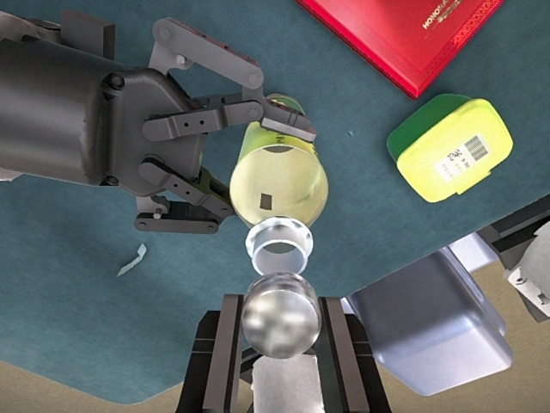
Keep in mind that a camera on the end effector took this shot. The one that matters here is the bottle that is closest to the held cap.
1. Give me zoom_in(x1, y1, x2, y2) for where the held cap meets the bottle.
zoom_in(180, 200, 340, 360)
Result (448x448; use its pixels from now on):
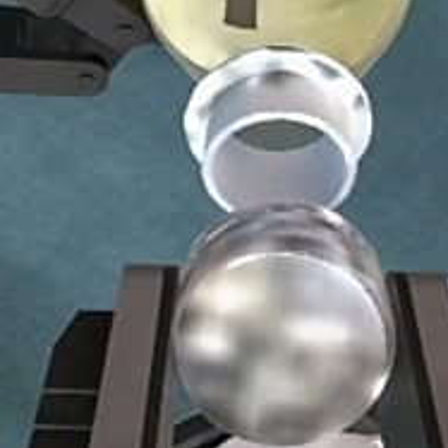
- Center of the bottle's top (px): x=279, y=172
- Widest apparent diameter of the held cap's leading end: 208 px
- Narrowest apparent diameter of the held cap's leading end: 193 px
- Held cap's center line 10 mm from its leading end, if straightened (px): x=282, y=365
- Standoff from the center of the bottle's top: 24.0 mm
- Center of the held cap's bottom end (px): x=280, y=297

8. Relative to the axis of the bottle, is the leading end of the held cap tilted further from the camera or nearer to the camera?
Further
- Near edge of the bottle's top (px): x=277, y=111

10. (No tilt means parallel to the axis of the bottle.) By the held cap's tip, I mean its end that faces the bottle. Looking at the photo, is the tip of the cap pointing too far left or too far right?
It's pointing too far left.

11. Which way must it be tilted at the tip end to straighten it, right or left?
right
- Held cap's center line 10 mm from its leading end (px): x=284, y=338
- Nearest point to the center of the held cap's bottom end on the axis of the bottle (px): x=282, y=298
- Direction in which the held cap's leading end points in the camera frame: [-0.02, -0.16, 0.99]
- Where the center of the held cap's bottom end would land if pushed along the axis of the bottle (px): x=277, y=171
